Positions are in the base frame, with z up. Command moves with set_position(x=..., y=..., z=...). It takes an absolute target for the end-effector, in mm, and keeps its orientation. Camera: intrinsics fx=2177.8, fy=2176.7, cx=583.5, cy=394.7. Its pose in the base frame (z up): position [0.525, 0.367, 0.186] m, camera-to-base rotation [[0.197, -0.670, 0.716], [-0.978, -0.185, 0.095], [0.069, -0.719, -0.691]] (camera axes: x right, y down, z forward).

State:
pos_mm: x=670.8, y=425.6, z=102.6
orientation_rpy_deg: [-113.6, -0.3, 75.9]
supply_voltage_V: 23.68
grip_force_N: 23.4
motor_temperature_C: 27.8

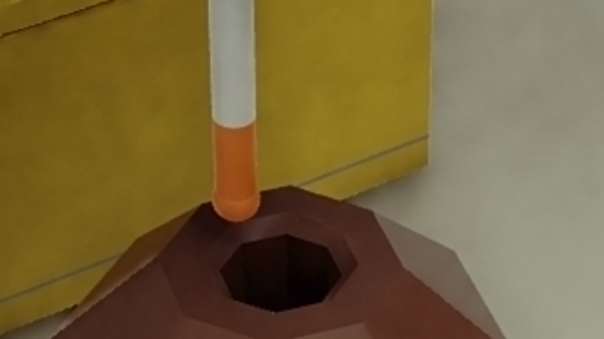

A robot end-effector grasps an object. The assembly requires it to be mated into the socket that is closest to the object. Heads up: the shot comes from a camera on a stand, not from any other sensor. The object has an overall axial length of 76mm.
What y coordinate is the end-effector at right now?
425.6 mm
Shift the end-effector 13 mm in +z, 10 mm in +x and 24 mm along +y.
set_position(x=680.8, y=449.6, z=115.6)
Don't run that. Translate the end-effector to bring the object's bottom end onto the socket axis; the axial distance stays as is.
set_position(x=668.8, y=420.6, z=102.6)
